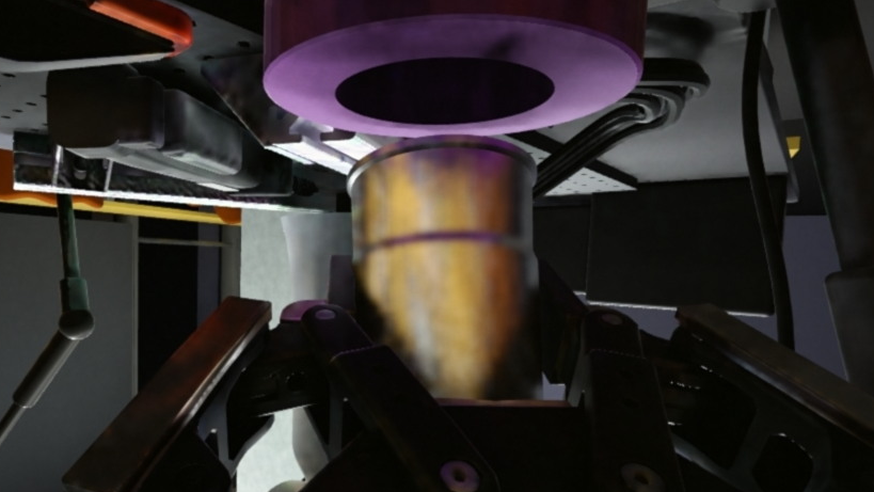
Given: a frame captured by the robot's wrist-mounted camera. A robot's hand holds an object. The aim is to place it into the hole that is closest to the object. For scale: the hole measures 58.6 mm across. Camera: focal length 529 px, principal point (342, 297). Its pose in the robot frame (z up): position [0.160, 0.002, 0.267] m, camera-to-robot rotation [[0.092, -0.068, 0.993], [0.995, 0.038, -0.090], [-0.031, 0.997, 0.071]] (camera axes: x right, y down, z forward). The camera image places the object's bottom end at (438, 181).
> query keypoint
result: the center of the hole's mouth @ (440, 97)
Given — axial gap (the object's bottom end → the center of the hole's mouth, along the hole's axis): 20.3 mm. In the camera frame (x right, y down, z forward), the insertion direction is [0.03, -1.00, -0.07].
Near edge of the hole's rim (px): (442, 57)
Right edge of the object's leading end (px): (535, 177)
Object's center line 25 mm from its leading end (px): (440, 258)
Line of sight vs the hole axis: 73°
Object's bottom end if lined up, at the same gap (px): (437, 172)
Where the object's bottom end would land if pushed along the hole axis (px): (441, 115)
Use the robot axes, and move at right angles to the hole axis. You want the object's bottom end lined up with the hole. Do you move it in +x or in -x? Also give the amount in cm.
1.8 cm -x
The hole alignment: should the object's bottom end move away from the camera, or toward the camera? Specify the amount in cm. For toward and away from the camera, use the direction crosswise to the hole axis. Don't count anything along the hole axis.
1.8 cm toward
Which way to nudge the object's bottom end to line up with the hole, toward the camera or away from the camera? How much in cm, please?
1.8 cm toward
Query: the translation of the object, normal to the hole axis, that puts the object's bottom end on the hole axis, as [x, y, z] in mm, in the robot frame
[-18.0, -1.9, 0.0]
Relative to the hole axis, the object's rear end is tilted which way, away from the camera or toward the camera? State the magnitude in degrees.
16° toward
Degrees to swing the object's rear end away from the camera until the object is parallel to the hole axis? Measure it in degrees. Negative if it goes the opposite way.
16
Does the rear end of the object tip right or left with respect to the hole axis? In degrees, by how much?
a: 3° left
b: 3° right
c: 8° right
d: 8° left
b
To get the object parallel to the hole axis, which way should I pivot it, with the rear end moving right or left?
Left
